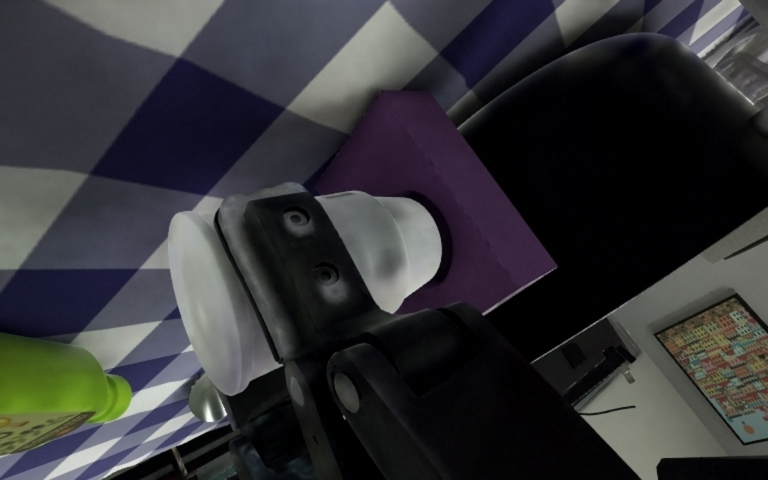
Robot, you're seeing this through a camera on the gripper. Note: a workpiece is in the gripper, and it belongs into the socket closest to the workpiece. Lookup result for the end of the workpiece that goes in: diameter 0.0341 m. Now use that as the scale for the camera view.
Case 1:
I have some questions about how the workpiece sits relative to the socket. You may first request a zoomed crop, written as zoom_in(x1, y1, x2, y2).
zoom_in(220, 40, 660, 480)
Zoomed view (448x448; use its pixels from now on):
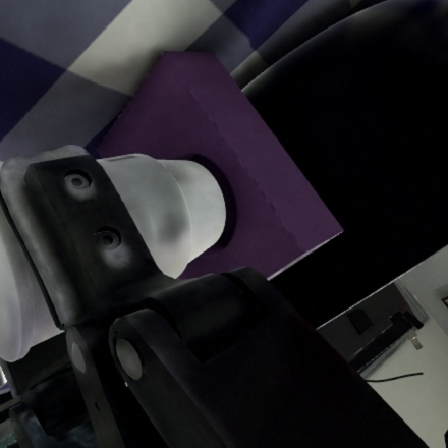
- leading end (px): [197, 203]
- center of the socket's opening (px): [192, 205]
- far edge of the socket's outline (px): [157, 216]
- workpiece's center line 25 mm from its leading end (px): [134, 222]
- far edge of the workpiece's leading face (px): [172, 211]
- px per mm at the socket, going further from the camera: 2.1
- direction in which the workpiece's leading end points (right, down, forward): [0.77, -0.23, 0.60]
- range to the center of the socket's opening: 17.1 cm
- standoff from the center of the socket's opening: 9 mm
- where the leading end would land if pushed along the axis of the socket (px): [213, 198]
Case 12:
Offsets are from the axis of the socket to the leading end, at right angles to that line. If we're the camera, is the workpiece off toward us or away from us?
toward us
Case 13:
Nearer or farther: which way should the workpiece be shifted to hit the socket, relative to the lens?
Farther
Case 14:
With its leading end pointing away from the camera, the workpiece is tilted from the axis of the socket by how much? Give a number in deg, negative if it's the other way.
-8
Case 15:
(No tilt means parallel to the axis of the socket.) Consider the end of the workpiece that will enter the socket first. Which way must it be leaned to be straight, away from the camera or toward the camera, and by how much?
Away from the camera, 8°
